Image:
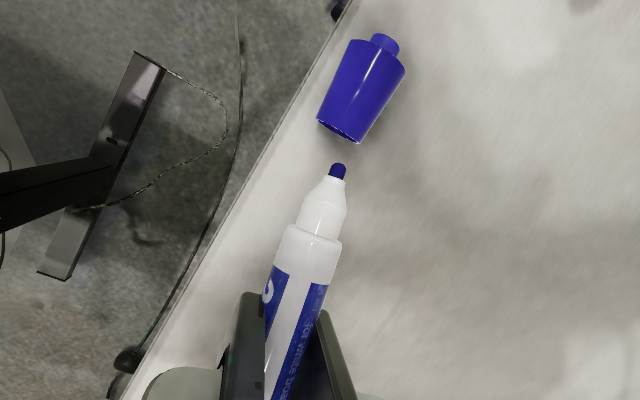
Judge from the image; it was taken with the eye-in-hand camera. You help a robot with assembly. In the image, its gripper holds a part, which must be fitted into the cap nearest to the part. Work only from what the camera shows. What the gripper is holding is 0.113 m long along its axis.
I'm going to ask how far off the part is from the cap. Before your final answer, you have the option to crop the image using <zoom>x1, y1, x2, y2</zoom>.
<zoom>280, 90, 470, 280</zoom>
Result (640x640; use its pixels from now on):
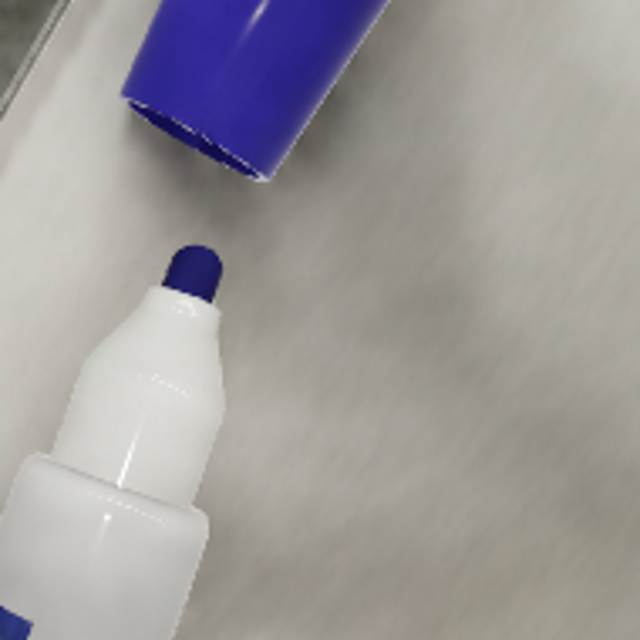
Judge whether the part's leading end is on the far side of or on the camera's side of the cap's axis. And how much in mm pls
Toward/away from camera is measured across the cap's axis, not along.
Hard to tell from this view: probably between 10 mm to the camera's side and 4 mm to the far side. A closer look or another angle would help.
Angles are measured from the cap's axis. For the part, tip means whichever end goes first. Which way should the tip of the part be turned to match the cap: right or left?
Right
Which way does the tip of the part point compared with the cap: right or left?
Left
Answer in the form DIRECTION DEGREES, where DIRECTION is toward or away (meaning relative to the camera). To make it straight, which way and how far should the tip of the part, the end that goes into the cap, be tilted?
toward 13
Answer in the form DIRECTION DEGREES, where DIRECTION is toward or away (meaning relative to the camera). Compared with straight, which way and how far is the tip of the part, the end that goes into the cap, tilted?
away 13
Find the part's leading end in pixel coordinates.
(203, 248)
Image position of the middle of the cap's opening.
(193, 140)
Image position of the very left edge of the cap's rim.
(127, 102)
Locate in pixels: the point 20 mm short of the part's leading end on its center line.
(127, 464)
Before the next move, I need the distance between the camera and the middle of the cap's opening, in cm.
8.6 cm
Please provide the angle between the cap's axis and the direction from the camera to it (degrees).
85
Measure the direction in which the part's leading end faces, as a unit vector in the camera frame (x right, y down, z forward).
[0.34, -0.94, 0.07]
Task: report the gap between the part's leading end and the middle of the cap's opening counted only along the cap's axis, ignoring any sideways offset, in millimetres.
8
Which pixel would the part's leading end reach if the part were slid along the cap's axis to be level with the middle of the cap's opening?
(248, 168)
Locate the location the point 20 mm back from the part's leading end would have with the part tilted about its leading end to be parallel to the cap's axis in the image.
(94, 442)
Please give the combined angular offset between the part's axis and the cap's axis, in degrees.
16
